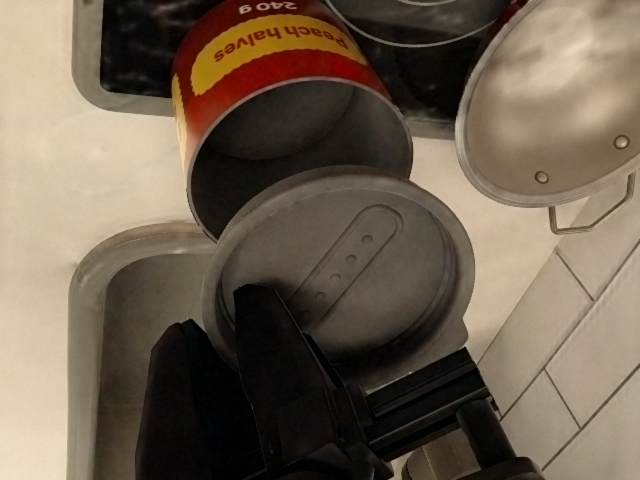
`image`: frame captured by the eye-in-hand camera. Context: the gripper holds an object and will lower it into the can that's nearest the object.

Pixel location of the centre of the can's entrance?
[303, 180]
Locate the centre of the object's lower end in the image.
[334, 274]
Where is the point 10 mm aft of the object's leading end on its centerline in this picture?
[342, 299]
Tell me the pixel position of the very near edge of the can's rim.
[270, 88]
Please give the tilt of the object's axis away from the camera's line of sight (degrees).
38°
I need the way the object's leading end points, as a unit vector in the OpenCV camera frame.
[-0.17, -0.55, 0.82]
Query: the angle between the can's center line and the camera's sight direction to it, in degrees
41°
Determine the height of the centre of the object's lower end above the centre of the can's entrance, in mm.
33.8 mm
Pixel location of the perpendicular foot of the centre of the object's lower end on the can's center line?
[335, 264]
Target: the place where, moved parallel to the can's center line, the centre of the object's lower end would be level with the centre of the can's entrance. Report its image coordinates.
[302, 189]
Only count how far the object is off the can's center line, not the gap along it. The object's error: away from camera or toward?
Away from the camera.
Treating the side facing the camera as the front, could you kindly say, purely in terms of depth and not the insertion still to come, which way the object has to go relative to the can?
Toward the front
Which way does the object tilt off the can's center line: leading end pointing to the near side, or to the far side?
Far side
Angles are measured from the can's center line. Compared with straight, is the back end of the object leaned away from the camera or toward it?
Toward the camera
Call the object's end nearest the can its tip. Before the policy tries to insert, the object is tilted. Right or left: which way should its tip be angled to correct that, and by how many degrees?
Left, 2 degrees
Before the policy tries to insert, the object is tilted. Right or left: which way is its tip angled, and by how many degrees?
Right, 2 degrees
